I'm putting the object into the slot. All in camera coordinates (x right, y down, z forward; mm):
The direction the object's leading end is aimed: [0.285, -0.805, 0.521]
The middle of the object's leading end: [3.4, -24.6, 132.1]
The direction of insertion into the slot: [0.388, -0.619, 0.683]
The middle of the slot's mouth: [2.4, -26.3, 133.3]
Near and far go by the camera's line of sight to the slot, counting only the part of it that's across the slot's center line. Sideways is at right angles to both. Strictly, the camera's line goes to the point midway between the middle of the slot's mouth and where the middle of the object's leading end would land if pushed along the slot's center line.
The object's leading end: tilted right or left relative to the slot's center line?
Left

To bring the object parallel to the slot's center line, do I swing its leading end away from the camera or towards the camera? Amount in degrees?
9° away

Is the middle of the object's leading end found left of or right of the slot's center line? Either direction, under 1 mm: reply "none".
Right
